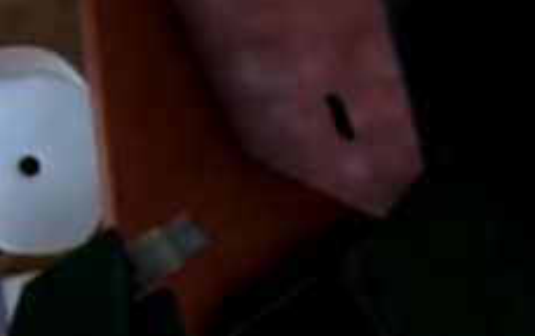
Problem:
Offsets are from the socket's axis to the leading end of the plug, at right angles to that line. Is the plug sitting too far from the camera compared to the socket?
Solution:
No
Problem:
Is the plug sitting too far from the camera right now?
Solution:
No
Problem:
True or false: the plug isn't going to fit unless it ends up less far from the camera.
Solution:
False
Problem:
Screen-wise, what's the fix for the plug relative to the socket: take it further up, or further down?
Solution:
Take it further up on the screen.
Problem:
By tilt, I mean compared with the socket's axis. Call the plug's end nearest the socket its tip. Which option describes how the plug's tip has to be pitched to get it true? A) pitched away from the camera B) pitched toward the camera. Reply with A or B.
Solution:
A
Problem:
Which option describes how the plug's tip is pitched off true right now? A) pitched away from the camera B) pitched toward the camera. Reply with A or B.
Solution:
B
